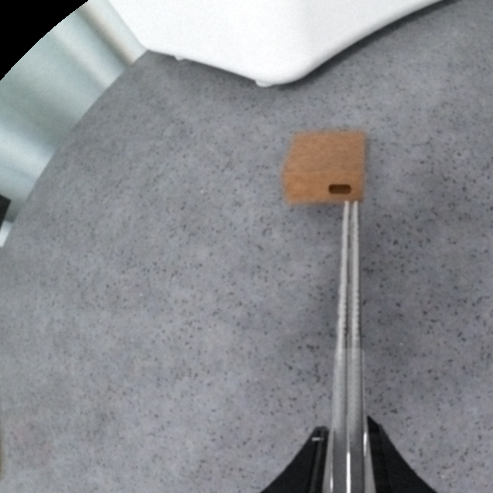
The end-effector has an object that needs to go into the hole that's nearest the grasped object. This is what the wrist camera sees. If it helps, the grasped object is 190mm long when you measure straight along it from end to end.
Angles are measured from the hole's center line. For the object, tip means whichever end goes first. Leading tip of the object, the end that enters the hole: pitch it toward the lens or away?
Away
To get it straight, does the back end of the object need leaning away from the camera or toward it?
Toward the camera
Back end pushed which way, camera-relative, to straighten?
Toward the camera.
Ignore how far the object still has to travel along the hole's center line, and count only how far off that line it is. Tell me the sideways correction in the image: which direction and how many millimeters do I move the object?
Left, 7 mm
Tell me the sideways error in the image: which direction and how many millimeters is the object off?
Right, 7 mm
